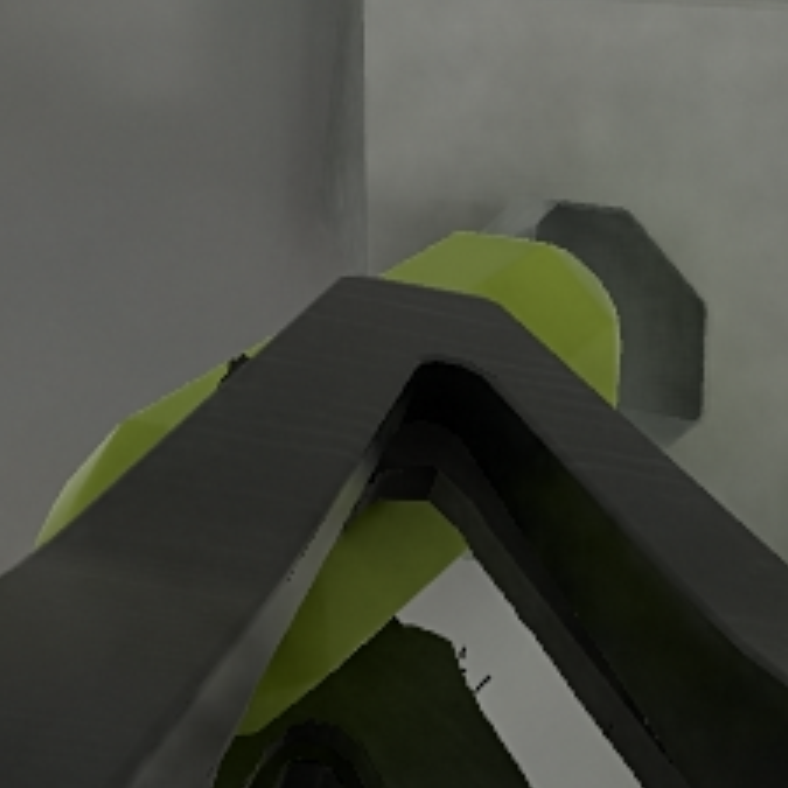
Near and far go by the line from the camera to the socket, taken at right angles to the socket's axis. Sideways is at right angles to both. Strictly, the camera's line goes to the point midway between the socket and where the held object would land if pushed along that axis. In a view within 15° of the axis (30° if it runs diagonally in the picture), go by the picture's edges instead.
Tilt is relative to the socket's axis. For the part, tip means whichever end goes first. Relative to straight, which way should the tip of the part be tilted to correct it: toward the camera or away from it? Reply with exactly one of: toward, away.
away
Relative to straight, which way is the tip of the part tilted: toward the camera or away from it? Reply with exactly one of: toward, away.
toward
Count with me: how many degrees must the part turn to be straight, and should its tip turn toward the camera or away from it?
2.8 degrees, away from the camera.
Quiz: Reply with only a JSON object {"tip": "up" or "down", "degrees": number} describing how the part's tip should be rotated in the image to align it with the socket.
{"tip": "down", "degrees": 3.3}
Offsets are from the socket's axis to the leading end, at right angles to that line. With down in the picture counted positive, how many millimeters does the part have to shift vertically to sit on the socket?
2.3 mm
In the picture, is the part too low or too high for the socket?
It's too high in the picture.
